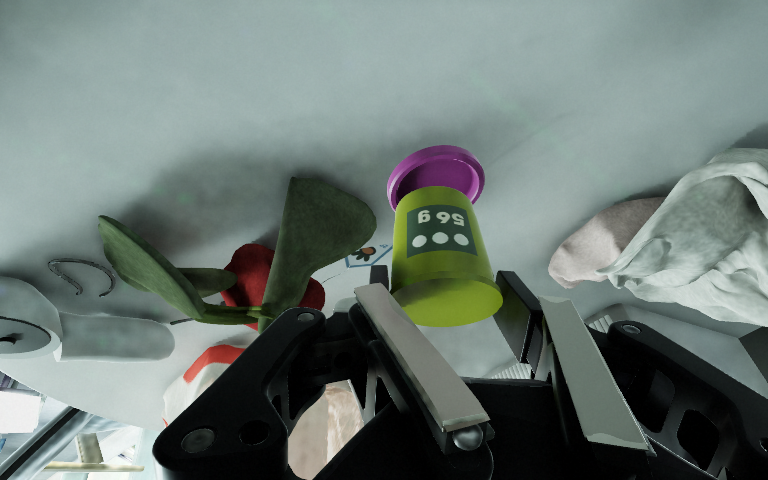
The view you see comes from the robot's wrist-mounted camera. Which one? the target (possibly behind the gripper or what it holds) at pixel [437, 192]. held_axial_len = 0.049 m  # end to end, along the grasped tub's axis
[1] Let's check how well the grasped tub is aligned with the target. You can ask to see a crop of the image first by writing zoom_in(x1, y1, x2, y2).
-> zoom_in(280, 130, 500, 350)
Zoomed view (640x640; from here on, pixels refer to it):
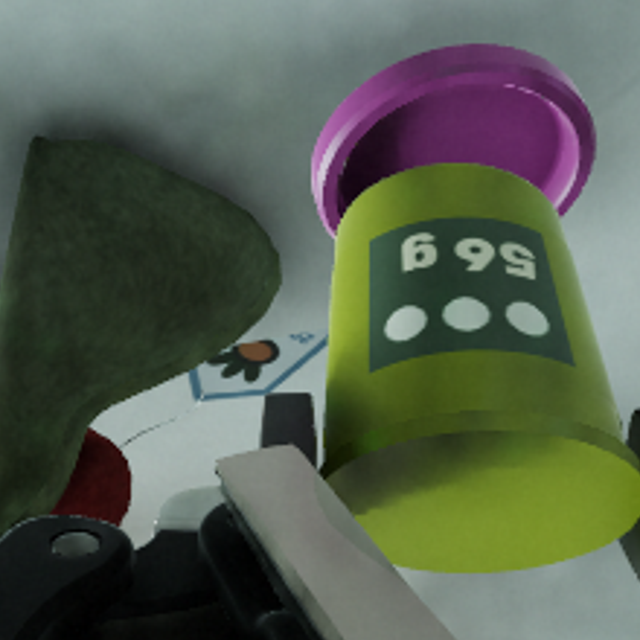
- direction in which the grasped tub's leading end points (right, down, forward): [0.02, -0.83, 0.56]
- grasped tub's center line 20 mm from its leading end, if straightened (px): (475, 329)
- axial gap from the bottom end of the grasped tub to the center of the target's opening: 14.6 mm
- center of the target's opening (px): (457, 181)
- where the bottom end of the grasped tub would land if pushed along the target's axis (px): (429, 174)
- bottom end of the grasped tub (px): (447, 235)
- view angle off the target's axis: 47°
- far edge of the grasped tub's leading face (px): (468, 298)
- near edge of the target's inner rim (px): (432, 94)

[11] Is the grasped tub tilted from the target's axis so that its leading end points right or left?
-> right
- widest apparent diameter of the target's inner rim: 244 px
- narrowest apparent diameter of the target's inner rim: 166 px

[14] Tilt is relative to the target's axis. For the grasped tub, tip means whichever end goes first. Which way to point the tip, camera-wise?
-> Away from the camera.

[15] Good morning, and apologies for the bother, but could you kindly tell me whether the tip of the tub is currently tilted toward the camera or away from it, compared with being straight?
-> Toward

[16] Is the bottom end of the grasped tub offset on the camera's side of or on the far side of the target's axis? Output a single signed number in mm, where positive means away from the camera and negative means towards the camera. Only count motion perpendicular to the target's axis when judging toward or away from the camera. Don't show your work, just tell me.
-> -3.9

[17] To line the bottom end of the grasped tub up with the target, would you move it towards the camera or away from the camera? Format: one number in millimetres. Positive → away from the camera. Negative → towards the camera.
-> 3.9
